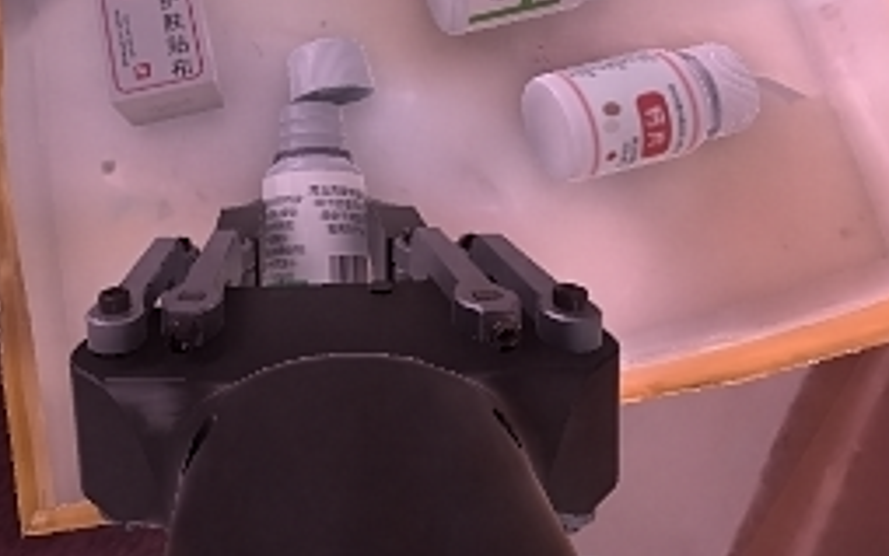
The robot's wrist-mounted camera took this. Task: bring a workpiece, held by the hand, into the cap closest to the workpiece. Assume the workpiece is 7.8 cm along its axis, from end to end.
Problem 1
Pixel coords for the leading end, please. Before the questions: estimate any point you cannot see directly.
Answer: (310, 111)
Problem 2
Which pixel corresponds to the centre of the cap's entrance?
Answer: (333, 97)
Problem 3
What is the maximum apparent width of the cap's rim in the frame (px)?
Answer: 76 px
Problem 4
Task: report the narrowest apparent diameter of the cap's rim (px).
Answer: 19 px
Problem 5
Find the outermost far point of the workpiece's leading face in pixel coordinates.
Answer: (312, 120)
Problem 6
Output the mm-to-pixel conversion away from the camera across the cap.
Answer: 0.7
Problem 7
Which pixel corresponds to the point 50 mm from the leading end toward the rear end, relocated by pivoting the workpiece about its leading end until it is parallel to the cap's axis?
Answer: (334, 260)
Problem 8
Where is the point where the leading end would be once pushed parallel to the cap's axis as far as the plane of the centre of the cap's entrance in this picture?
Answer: (309, 102)
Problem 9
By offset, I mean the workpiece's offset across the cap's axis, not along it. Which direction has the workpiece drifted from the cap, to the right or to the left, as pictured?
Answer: It has drifted to the left.
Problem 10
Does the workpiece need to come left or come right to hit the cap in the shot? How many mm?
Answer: Right, 8 mm
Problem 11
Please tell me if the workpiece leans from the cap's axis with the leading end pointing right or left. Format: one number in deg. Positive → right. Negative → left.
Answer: 7
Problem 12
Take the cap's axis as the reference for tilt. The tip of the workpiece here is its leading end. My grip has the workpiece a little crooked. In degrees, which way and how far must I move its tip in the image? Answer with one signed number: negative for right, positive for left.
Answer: 7°
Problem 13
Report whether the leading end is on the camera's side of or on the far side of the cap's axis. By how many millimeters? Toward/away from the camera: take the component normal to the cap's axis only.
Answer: Hard to tell from this view: probably between 15 mm to the camera's side and 5 mm to the far side. I'd look again from closer, or from another side.
